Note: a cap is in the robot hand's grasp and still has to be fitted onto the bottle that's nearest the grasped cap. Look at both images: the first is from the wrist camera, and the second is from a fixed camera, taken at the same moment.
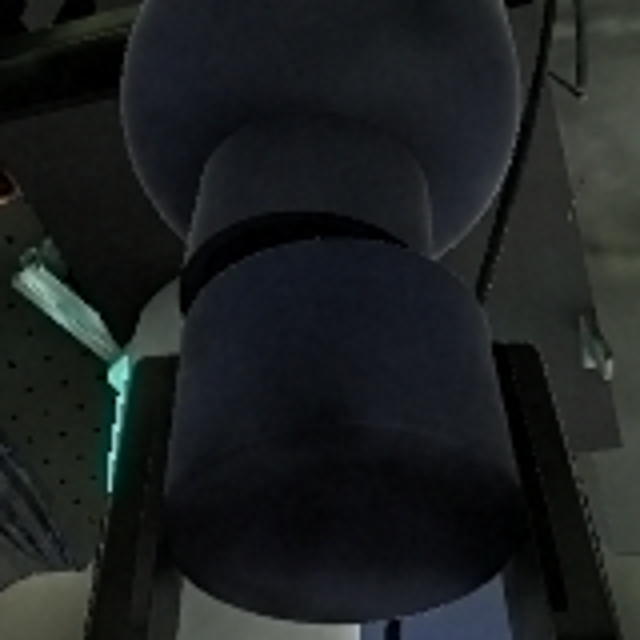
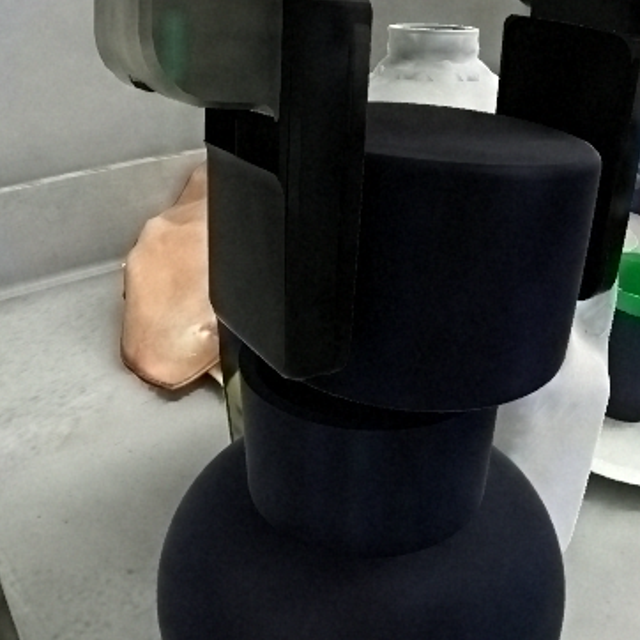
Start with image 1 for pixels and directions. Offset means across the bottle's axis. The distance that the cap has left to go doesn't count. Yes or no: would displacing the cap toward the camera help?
Yes
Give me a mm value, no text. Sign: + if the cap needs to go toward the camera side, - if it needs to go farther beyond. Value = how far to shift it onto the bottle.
2.8
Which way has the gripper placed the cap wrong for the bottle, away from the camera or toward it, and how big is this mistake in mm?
Away from the camera, 2.8 mm.
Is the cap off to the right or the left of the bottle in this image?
The right
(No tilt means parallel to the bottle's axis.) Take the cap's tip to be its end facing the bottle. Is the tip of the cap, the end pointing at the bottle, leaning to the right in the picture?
No
